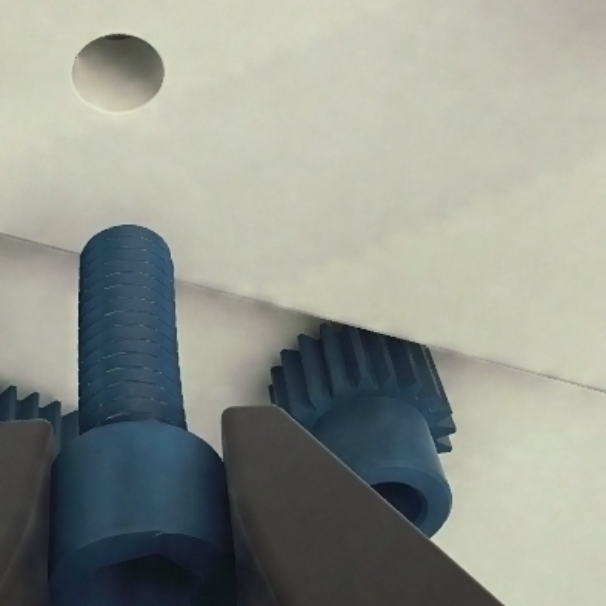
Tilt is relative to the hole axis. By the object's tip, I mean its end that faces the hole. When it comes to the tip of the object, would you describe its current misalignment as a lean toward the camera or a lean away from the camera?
Toward
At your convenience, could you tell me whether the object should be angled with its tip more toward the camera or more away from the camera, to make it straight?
Away
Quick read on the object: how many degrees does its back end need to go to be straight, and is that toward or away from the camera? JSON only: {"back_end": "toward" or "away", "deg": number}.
{"back_end": "toward", "deg": 4}
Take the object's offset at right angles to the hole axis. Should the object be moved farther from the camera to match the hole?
No
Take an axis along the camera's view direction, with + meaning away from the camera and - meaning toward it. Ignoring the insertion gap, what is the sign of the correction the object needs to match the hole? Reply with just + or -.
-
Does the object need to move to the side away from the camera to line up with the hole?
No
